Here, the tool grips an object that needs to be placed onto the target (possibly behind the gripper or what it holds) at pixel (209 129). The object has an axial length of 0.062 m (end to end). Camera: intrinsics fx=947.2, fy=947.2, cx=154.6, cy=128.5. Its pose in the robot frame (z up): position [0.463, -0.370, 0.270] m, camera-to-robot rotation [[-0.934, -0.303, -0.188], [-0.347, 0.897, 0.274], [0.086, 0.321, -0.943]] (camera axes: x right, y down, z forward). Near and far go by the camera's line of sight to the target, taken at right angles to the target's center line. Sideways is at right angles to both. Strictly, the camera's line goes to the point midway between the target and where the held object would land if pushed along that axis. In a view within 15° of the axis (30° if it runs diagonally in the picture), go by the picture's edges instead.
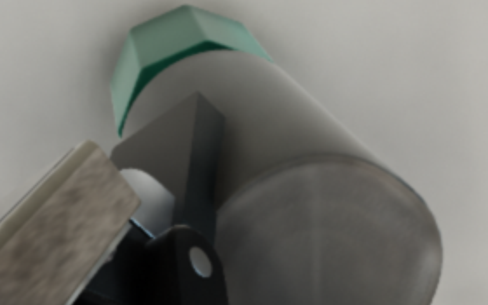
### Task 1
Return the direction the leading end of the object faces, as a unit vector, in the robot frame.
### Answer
[0.11, 0.01, -0.99]
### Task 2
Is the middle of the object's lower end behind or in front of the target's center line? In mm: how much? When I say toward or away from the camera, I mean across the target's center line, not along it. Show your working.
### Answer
Leading end at [216, 143], target at [209, 129]
Gap along the axis ≈ 2.8 mm
Pushed straight on, it lands at [214, 138]
Its miss has a component of 10.9 px away from the viewer
Scale that way ≈ 4.23 px/mm
Offset = 10.9 / 4.23 = 2.6 mm
Answer: 2.6 mm behind
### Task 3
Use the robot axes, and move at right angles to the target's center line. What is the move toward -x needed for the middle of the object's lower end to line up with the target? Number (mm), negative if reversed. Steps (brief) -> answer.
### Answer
Move to the right ≈ -0.2 mm, along [-0.72, -0.69, 0.00]
Move away from the viewer ≈ -2.6 mm, along [-0.69, 0.72, 0.00]
x: -0.2 × -0.72 + -2.6 × -0.69 = 1.9 mm
Answer: -1.9
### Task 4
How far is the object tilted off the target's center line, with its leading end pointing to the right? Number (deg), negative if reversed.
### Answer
-5
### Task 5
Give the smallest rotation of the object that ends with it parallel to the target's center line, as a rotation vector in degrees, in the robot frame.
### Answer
[0, 6, 0]
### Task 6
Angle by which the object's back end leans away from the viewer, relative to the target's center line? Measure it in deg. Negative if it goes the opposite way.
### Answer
4
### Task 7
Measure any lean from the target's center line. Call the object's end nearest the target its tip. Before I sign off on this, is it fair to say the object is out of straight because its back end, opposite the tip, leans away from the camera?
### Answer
Yes
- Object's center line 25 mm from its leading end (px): [247, 189]
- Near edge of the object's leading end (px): [179, 58]
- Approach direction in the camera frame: [-0.09, -0.32, 0.94]
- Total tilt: 6°
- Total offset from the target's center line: 2.6 mm
